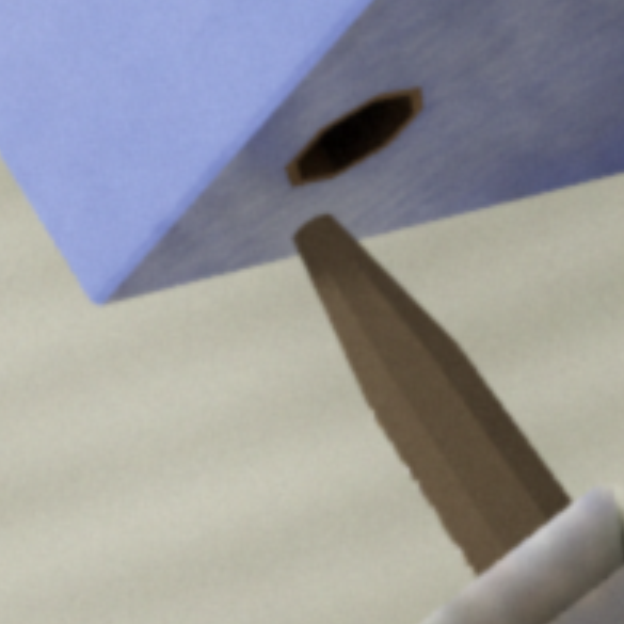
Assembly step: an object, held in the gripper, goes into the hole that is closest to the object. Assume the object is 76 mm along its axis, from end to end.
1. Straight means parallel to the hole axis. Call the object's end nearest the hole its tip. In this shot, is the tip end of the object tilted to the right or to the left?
It's tilted to the left.

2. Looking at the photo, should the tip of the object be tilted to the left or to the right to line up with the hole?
To the right.

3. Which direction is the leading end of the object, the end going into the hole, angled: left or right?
left

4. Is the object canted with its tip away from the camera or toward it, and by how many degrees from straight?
Tip away from the camera, 5°

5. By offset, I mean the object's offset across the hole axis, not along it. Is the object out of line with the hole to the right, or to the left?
left

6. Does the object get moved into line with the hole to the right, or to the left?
right

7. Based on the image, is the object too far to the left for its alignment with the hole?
Yes
